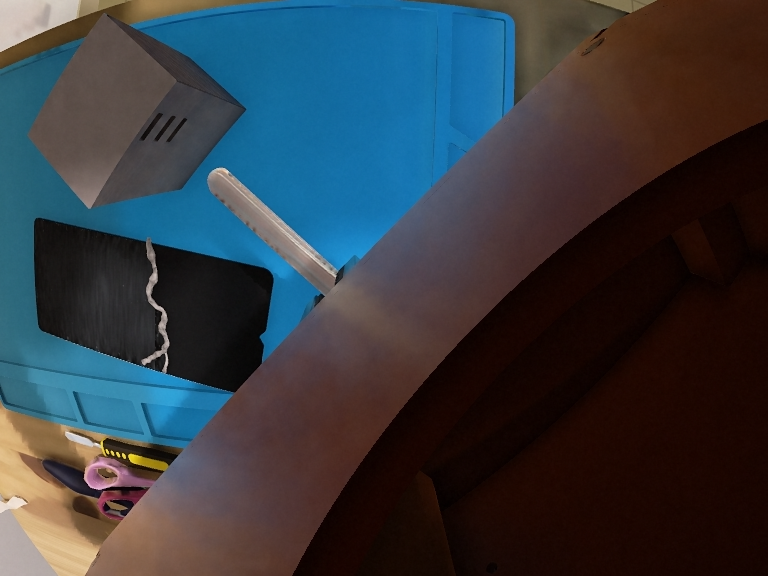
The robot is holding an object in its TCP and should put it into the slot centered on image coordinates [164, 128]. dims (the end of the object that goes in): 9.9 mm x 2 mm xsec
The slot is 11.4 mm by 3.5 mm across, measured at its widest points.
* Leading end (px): (211, 172)
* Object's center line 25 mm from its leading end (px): (260, 217)
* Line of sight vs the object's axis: 74 degrees
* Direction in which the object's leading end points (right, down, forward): [-0.71, -0.66, -0.24]
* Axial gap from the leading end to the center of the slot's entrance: 2.3 cm
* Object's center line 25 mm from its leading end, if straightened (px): (259, 218)
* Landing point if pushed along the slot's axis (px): (171, 133)
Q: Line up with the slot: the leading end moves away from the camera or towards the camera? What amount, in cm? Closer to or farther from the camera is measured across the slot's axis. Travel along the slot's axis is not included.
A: 0.8 cm towards
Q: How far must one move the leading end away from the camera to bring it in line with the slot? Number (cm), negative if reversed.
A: -0.8
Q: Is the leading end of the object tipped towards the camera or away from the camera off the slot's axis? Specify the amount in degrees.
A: 0 degrees
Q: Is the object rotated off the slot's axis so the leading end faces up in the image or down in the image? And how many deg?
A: 1 degree down
